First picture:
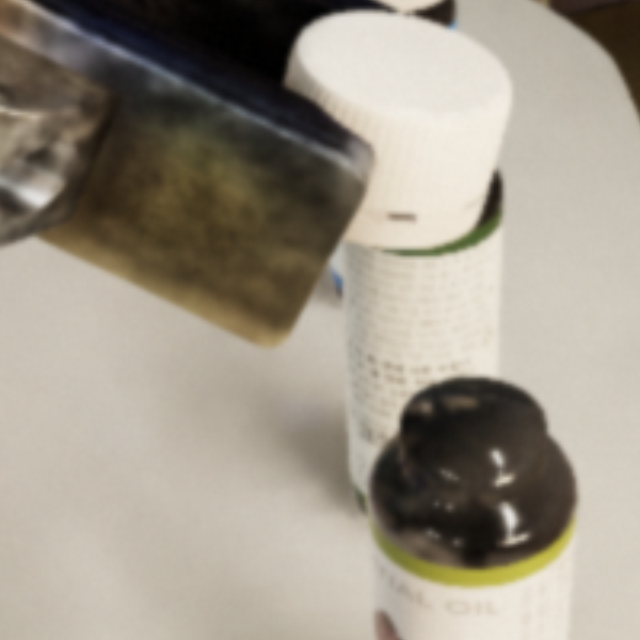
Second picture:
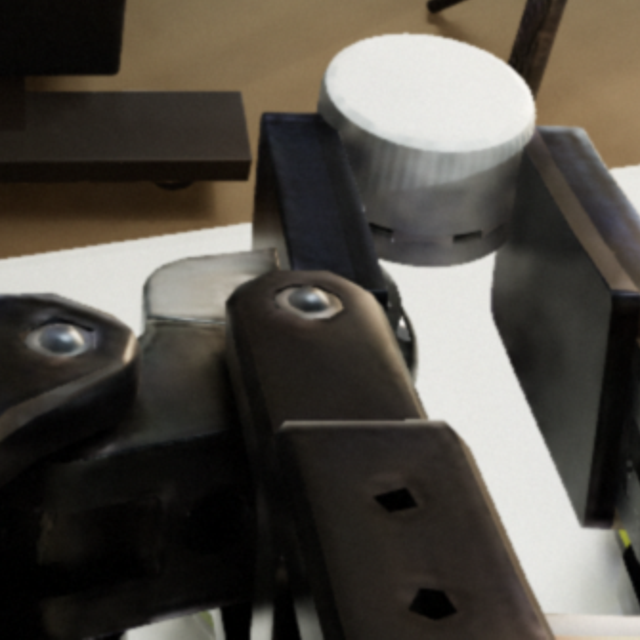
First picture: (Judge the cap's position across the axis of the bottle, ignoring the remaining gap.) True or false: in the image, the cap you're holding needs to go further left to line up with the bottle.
False
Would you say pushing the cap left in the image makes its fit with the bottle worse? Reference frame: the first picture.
Yes
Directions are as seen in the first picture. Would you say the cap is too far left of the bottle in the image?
Yes
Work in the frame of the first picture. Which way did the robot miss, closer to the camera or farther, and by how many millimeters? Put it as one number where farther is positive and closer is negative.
-1 mm
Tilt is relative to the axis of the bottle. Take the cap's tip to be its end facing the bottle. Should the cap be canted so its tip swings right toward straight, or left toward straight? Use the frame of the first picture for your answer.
Right
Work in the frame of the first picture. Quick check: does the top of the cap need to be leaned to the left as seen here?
Yes.
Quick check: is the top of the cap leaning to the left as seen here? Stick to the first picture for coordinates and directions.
No.
